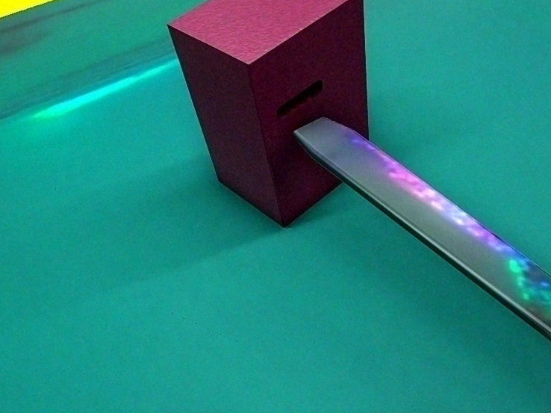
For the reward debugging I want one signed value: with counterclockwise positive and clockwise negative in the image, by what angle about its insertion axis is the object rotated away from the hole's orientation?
-9°
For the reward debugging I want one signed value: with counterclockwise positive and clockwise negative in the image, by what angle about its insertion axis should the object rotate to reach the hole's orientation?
9°
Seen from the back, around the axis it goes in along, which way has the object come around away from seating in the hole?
Clockwise
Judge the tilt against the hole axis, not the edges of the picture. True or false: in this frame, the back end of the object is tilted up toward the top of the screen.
False
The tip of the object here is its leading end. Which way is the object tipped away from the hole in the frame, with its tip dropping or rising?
rising
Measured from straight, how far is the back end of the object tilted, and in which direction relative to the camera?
3°, away from the camera
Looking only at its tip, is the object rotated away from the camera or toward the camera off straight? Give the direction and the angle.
Toward the camera, 3°
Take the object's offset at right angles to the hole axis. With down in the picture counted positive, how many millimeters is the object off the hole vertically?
4.2 mm
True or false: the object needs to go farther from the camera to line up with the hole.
False
